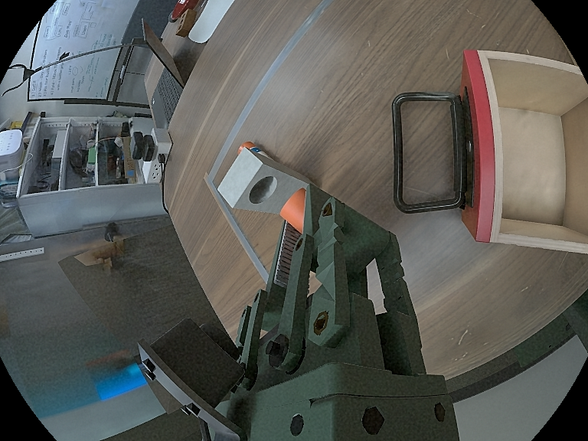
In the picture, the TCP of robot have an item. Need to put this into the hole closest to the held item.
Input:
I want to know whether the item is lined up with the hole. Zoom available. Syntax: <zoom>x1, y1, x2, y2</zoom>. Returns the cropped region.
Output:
<zoom>220, 150, 320, 250</zoom>
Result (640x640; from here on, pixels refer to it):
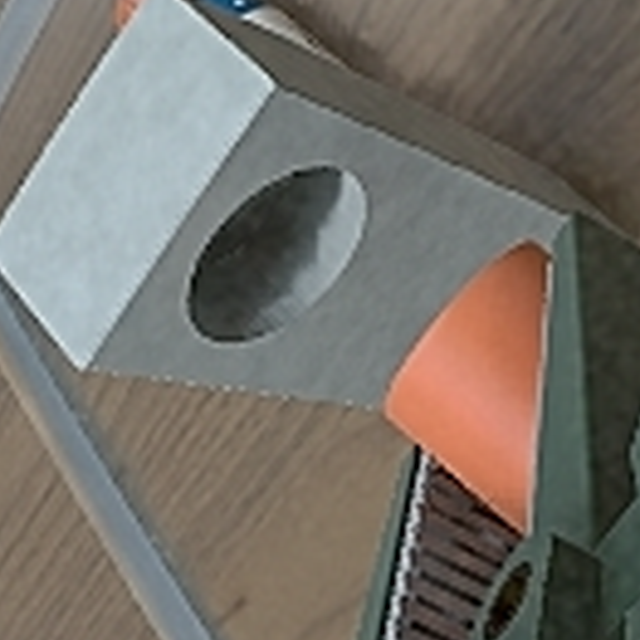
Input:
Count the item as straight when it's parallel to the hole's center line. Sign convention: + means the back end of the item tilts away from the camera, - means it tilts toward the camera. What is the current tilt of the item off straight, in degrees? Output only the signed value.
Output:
+14
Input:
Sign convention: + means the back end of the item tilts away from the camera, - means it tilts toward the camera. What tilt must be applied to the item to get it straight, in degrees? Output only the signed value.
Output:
-14
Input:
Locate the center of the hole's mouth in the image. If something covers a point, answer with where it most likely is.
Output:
(278, 257)
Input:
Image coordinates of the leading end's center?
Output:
(461, 329)
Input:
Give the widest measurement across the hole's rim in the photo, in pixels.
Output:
218 px
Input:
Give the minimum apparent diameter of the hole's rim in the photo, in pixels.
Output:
121 px
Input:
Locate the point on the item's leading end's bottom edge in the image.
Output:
(386, 416)
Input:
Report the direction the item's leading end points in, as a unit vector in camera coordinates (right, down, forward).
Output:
[-0.75, -0.65, 0.16]
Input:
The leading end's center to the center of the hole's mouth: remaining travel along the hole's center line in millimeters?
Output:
26 mm
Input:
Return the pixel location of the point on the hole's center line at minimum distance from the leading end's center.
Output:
(406, 387)
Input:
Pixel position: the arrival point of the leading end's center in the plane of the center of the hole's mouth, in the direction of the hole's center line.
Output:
(329, 203)
